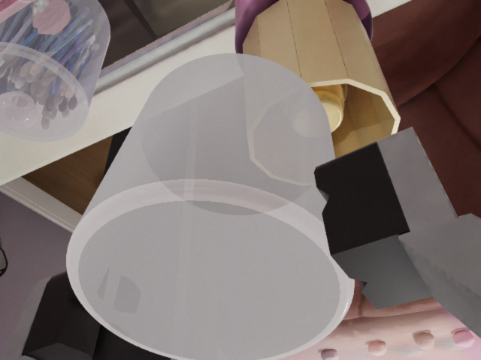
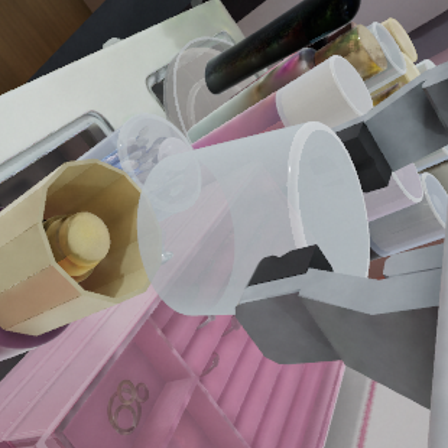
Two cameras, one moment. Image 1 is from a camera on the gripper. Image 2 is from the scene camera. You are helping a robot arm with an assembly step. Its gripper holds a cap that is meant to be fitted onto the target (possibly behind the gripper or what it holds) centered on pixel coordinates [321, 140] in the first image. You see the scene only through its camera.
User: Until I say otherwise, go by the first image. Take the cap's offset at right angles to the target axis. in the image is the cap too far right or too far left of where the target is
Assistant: too far left

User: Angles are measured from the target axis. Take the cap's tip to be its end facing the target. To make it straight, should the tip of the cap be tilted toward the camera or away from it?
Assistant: The tip should be tilted 14° toward the camera.

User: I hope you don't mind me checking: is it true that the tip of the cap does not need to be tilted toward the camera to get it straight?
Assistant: No

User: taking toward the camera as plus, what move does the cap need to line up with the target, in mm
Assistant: -11.0 mm

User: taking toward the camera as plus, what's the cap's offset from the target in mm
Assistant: +11.0 mm

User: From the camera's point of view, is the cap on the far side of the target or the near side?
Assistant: The near side

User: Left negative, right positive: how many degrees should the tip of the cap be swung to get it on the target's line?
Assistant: -3°

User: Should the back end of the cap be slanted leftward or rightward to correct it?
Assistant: It should be slanted rightward.

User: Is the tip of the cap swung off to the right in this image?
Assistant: Yes.
